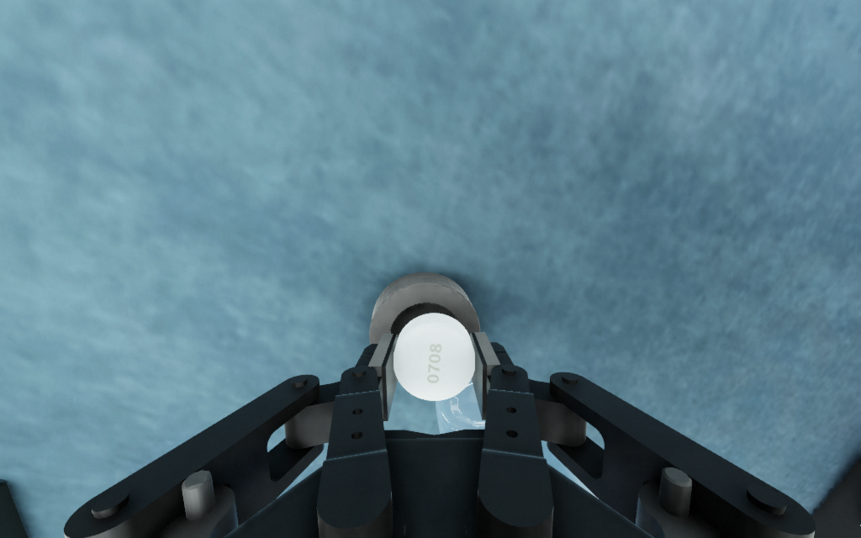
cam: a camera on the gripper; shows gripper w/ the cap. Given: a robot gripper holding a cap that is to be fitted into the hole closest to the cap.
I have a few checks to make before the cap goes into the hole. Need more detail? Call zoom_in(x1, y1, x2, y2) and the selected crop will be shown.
zoom_in(350, 260, 510, 420)
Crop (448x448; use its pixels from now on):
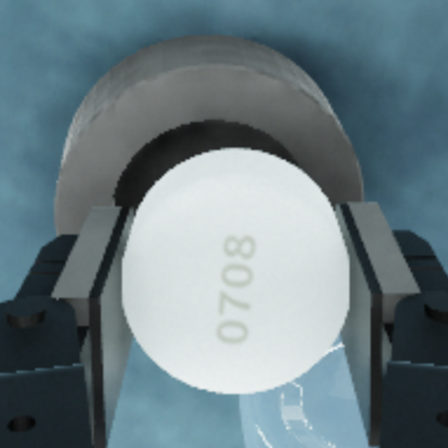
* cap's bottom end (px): [235, 247]
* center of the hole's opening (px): [211, 213]
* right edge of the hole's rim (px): [309, 195]
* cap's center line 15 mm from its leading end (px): [235, 285]
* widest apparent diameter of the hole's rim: 200 px
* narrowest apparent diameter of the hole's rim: 179 px
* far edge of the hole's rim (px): [227, 299]
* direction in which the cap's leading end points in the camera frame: [0.00, -0.16, 0.99]
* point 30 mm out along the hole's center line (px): [226, 305]
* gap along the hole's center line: 13.0 mm
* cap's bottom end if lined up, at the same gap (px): [217, 248]
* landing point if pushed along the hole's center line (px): [228, 211]
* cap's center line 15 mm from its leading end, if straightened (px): [244, 295]

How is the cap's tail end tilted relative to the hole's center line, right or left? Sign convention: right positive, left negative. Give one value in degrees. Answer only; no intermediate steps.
-4

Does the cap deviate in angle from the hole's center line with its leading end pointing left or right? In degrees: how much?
right, 4°

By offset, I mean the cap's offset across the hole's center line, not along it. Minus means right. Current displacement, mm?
-3.1 mm

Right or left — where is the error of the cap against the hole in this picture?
Right

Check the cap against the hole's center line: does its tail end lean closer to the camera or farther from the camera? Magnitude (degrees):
closer, 7°

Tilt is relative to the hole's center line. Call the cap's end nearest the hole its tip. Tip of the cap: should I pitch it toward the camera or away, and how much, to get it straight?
Toward, 7°
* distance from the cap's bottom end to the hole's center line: 3.1 mm
